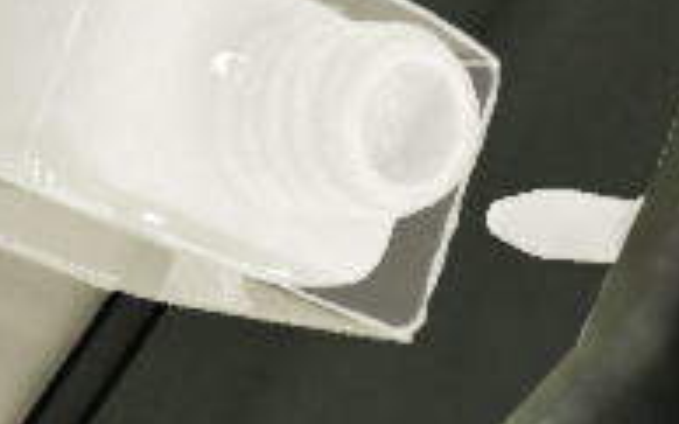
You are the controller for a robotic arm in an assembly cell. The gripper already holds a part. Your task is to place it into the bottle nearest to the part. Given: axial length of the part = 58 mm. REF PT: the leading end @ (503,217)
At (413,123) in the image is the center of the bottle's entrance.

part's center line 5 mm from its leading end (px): (562,224)
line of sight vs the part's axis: 39 degrees
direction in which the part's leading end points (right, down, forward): [-0.71, 0.02, 0.70]
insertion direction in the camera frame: [-0.73, 0.04, 0.69]
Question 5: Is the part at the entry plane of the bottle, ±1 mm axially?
no
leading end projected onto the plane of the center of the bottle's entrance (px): (340,203)
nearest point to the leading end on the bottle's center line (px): (577,131)
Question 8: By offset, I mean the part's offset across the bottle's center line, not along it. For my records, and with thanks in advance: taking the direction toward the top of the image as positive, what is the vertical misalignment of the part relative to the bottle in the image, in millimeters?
-4.9 mm
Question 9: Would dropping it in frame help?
No
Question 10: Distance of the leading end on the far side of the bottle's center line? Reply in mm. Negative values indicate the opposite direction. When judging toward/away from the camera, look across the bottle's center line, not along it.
-4.8
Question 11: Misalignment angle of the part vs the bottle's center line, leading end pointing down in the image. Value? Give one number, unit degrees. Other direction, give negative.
-1
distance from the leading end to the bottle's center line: 6.9 mm
